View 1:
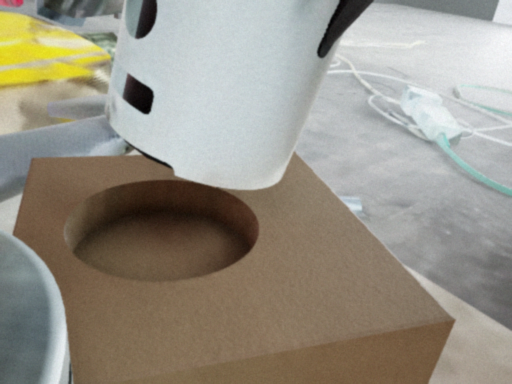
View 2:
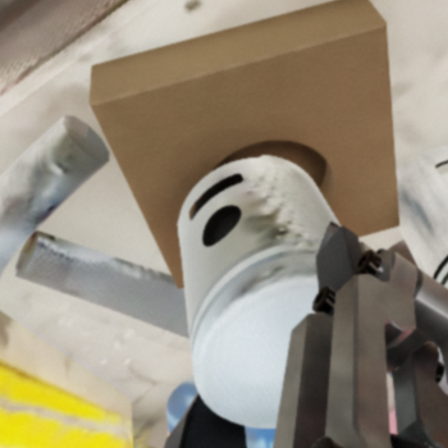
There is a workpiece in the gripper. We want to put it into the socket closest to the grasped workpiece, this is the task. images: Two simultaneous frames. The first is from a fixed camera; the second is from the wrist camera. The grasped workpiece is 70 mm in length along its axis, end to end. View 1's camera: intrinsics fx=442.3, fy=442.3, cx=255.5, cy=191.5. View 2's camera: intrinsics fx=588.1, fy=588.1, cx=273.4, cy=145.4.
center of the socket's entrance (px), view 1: (166, 221)
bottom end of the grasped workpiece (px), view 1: (198, 143)
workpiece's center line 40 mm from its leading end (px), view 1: (236, 12)
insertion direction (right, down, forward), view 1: [-0.11, 0.88, 0.47]
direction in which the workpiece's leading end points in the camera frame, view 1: [-0.31, 0.84, 0.44]
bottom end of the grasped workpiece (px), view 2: (252, 221)
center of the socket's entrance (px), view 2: (269, 195)
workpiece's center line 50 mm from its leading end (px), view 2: (282, 311)
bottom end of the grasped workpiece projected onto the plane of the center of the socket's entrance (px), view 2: (243, 182)
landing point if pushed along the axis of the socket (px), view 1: (195, 204)
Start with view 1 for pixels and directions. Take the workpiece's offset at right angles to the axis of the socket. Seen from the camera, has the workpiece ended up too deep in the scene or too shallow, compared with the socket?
Too deep
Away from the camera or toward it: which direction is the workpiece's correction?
Toward the camera.
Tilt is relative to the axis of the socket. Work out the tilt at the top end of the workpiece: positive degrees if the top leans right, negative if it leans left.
+12°
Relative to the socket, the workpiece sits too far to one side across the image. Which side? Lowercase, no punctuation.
right
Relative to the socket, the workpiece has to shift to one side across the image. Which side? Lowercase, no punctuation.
left
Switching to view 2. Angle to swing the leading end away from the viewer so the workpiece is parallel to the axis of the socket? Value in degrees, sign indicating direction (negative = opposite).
-11
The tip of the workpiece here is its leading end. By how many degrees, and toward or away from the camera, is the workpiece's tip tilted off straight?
11 degrees, away from the camera.
